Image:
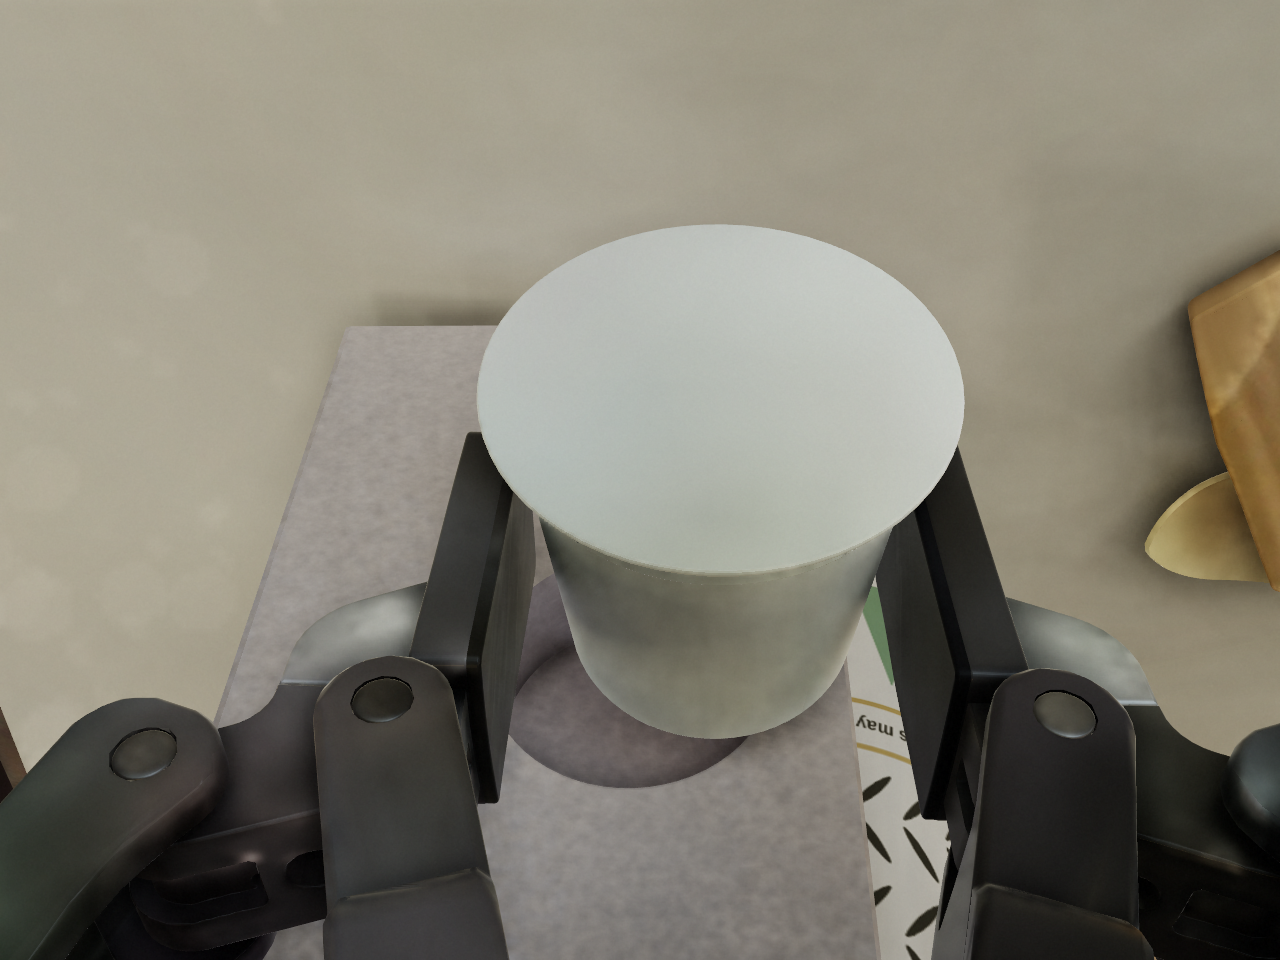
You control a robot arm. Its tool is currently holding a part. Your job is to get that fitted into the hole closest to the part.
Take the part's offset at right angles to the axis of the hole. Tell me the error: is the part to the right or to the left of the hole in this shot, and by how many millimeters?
To the right, 11 millimeters
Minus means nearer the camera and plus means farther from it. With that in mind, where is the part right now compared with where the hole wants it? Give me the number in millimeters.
-4 mm
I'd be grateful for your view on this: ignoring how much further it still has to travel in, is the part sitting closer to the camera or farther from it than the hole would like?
closer
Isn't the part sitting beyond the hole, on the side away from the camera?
No
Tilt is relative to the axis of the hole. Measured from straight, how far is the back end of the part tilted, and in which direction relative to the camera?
5.0°, toward the camera
